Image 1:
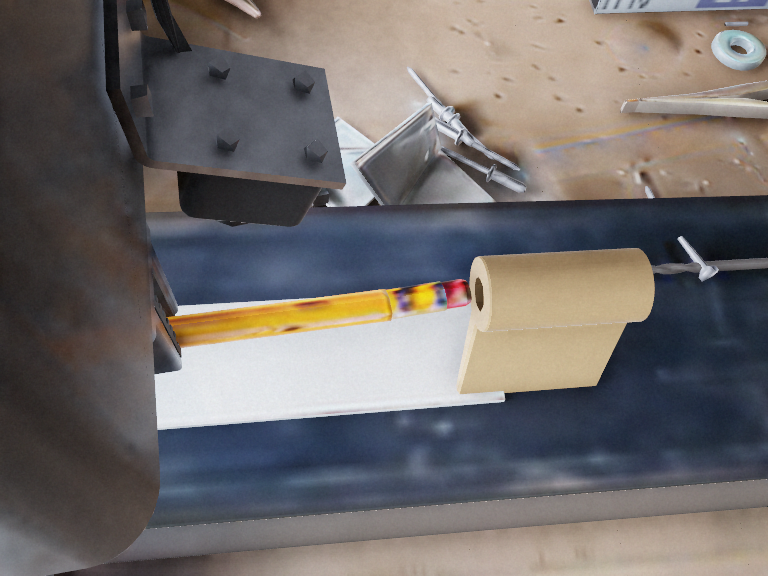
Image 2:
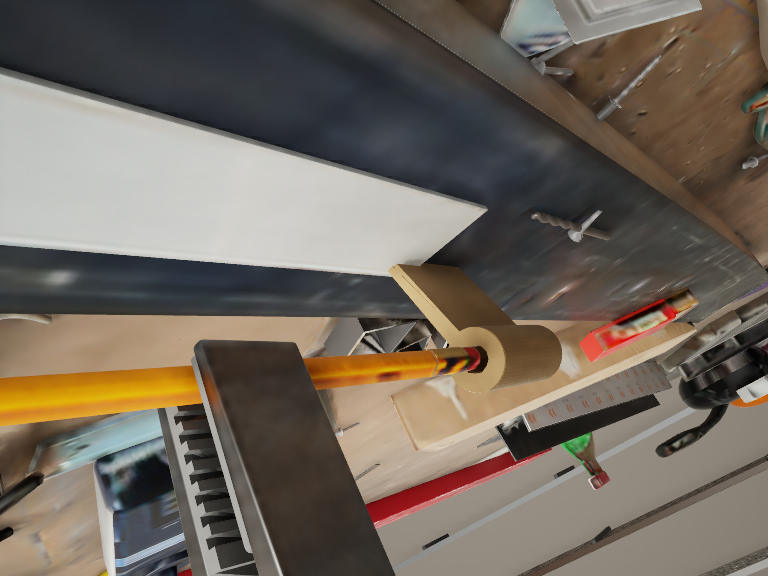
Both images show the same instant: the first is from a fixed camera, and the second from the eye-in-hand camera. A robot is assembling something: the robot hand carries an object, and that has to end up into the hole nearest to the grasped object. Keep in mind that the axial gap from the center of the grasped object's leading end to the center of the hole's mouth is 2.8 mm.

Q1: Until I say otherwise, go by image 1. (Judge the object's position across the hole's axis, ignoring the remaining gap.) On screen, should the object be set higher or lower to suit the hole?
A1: lower
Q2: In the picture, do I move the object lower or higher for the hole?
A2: Move it lower in the picture.
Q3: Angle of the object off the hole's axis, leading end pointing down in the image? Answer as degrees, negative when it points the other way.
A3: -4.5
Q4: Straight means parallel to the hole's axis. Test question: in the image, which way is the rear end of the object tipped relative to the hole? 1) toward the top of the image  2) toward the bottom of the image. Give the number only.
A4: 2
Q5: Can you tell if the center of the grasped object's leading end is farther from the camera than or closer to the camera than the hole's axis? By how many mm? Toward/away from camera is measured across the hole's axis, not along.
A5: 0 mm
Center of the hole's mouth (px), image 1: [479, 294]
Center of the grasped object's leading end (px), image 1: [468, 292]
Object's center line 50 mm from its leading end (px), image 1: [287, 317]
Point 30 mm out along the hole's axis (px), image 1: [371, 300]
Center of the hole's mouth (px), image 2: [474, 359]
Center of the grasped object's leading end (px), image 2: [472, 358]
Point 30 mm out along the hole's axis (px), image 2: [422, 365]
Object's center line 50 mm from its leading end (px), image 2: [362, 368]
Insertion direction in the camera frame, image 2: [0.59, 0.03, 0.80]
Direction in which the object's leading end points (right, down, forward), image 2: [0.65, 0.03, 0.76]
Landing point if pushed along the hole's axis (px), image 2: [476, 357]
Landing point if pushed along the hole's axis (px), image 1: [478, 291]
